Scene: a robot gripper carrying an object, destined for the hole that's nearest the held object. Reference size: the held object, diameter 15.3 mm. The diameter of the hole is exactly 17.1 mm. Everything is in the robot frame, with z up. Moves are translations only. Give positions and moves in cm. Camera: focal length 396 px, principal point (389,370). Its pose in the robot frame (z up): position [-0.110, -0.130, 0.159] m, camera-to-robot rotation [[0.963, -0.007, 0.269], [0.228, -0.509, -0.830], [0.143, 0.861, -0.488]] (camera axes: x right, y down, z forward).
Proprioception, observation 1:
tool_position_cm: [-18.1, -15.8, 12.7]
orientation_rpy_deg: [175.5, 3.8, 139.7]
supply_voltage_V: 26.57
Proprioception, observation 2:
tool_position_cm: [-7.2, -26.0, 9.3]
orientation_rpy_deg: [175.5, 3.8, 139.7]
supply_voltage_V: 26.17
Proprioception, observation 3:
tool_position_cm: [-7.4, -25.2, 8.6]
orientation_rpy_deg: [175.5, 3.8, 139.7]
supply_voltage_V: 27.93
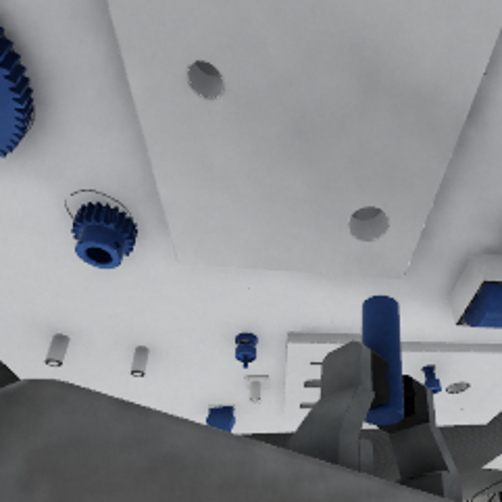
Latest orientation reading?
[175.5, 3.8, 139.7]
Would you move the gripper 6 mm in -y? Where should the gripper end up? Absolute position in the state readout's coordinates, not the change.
[-7.4, -25.8, 8.6]
